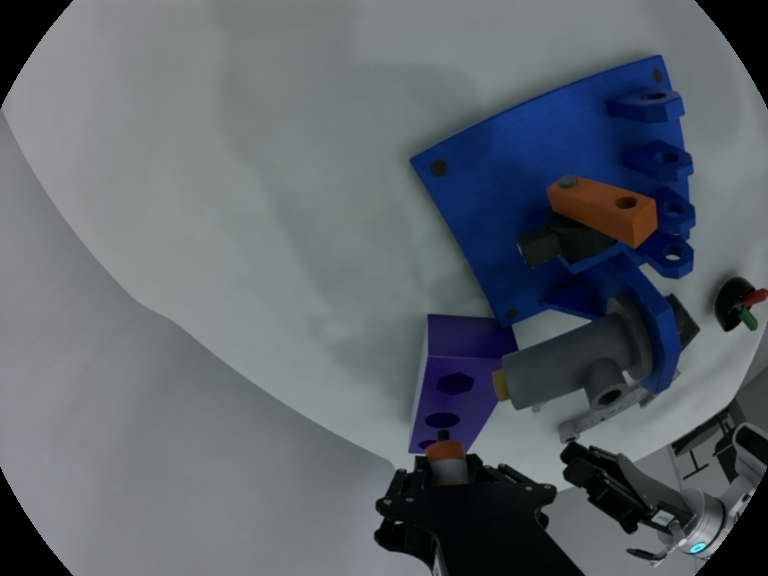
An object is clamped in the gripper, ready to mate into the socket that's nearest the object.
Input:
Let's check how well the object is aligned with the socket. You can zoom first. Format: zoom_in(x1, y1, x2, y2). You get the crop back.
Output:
zoom_in(410, 390, 520, 500)
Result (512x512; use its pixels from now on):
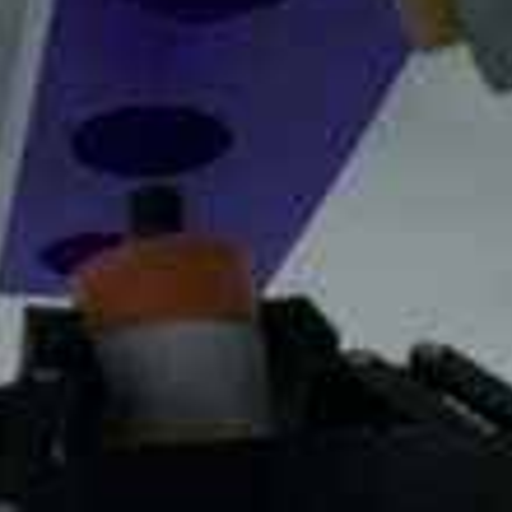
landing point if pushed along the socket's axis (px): (152, 144)
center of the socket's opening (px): (150, 143)
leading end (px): (152, 196)
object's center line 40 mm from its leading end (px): (175, 432)

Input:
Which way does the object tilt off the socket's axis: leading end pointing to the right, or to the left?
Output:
left

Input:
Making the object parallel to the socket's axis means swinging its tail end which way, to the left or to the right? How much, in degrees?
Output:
left, 5°
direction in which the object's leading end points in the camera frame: [0.03, -0.54, 0.84]

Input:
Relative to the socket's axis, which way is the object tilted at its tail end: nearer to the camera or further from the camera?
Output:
nearer
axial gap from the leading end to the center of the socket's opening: 9.4 mm
